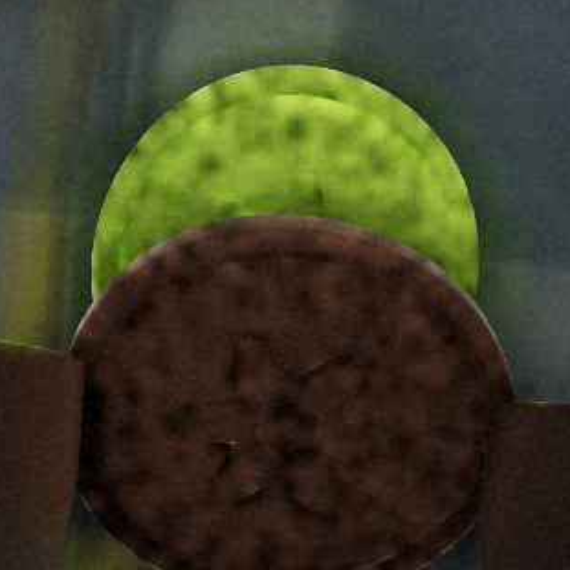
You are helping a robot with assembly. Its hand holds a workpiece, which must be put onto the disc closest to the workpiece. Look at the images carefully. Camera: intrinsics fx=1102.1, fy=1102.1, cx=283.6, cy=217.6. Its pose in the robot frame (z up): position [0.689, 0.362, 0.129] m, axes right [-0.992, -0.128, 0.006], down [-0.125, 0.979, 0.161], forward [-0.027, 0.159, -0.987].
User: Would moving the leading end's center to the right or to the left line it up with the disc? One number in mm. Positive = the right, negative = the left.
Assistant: 0

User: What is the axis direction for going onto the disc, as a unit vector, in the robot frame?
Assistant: [0.00, 0.00, -1.00]

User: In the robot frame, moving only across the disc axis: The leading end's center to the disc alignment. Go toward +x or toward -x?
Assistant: +x

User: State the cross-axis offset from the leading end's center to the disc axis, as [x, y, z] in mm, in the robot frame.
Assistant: [2.1, -12.3, 0.0]

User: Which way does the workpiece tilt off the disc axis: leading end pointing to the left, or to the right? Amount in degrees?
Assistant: 1° left

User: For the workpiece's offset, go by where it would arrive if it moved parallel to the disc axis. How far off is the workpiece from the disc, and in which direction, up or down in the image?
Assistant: 12 mm down

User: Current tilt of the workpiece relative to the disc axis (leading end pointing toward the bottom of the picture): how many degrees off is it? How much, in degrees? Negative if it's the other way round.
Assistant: -11

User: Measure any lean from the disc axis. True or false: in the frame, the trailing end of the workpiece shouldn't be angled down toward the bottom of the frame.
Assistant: True

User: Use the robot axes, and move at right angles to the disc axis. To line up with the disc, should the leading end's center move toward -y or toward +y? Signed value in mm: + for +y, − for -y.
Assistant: -12

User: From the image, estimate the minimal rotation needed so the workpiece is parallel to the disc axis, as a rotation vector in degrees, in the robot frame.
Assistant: [11, 2, 0]
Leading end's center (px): (287, 402)
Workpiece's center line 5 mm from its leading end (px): (288, 426)
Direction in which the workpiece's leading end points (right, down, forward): [-0.02, -0.34, 0.94]
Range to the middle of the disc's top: 12.5 cm
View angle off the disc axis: 12°

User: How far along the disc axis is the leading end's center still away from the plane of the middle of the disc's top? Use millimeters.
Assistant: Unclear from nearly end-on: roughly 0 to 13 mm. A side view would help.
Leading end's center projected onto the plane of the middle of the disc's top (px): (286, 380)
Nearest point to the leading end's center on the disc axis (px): (282, 289)
